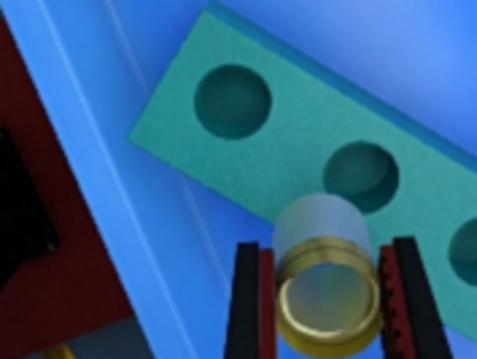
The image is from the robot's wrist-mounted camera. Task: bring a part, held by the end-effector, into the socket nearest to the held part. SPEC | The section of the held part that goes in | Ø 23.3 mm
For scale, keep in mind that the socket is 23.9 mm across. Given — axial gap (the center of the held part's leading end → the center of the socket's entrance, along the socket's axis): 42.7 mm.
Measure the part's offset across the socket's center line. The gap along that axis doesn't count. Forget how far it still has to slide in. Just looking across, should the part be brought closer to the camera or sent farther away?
farther away
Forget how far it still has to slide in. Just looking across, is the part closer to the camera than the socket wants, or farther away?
closer
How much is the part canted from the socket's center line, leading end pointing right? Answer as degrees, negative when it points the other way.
2
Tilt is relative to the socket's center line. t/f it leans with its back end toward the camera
false
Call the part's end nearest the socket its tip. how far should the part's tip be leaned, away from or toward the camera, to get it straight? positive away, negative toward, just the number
+6°
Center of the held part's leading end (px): (320, 234)
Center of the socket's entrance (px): (361, 178)
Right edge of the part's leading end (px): (365, 223)
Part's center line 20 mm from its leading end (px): (326, 283)
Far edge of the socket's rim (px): (370, 213)
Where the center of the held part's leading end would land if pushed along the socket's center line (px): (310, 175)
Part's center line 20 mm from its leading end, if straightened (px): (326, 274)
